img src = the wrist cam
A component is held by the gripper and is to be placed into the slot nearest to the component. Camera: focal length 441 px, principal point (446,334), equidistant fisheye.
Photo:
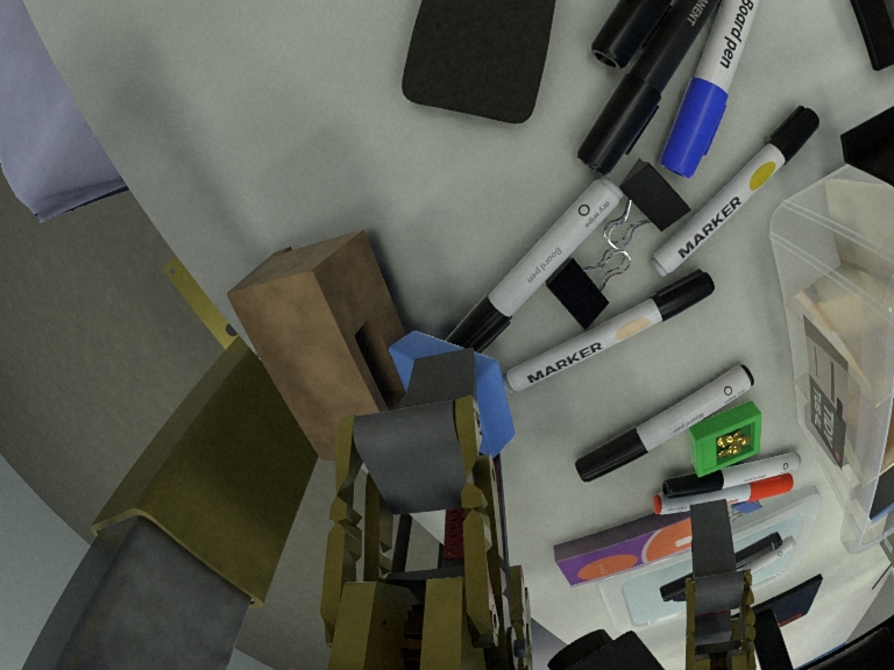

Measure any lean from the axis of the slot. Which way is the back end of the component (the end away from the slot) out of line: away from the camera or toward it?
Toward it
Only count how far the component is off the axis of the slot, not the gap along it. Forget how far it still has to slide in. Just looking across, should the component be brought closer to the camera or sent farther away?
closer
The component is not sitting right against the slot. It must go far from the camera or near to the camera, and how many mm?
Near to the camera, by 18.0 mm.
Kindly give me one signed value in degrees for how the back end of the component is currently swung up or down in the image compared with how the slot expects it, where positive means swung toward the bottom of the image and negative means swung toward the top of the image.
+20°
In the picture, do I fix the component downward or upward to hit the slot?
Fix it upward in the picture.
